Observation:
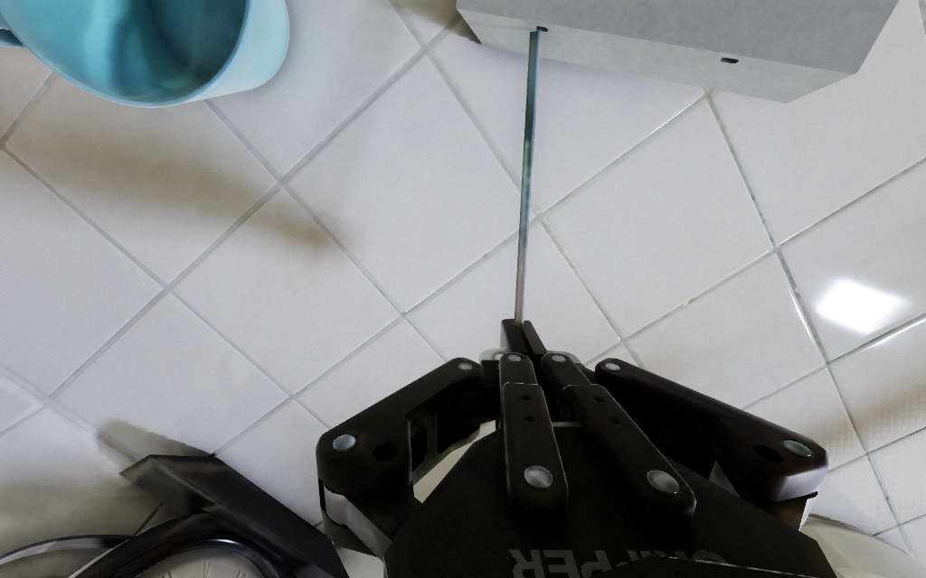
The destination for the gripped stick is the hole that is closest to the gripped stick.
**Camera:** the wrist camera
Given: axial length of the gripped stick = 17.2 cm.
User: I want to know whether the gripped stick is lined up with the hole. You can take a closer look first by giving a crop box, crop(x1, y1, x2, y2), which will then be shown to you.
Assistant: crop(490, 10, 590, 110)
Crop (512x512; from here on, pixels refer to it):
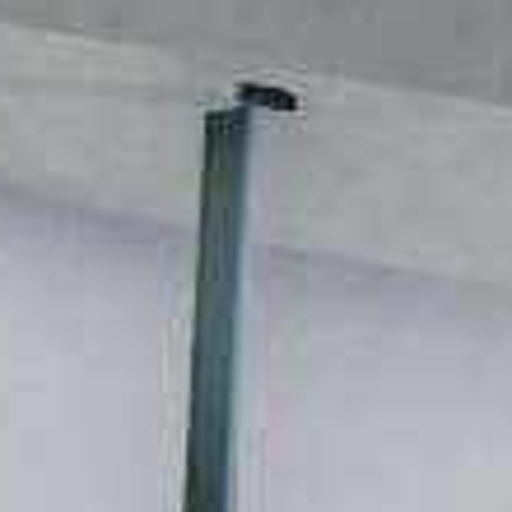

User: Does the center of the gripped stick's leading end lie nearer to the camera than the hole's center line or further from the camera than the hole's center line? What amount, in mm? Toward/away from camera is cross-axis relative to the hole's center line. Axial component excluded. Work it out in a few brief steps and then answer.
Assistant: Leading end at (231, 118), hole at (260, 96)
Gap along the axis ≈ 1.3 mm
Pushed straight in, it lands at (236, 99)
Its miss has a component of 9.4 px further from the camera
Scale that way ≈ 4.74 px/mm
Offset = 9.4 / 4.74 = 2.0 mm
=> 2.0 mm further

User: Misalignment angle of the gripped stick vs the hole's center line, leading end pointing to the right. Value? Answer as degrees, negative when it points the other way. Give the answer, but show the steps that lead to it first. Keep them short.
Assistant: Leading end at (231, 118)
20 mm back along its center line: (216, 377)
If it were straight, that would be at (156, 388)
The difference has a component of 54.6 px to the right
At about 11.88 px/mm, that's 54.6 / 11.88 = 4.6 mm
Its tail end leans asin(4.6 / 20) = 13° that way, so its leading end points to the left
=> -13

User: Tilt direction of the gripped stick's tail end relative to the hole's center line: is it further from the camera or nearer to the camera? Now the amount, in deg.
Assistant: 13 degrees nearer

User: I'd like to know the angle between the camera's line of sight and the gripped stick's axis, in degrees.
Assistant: 61

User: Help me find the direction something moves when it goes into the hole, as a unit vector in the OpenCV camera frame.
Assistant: [0.25, -0.90, -0.35]
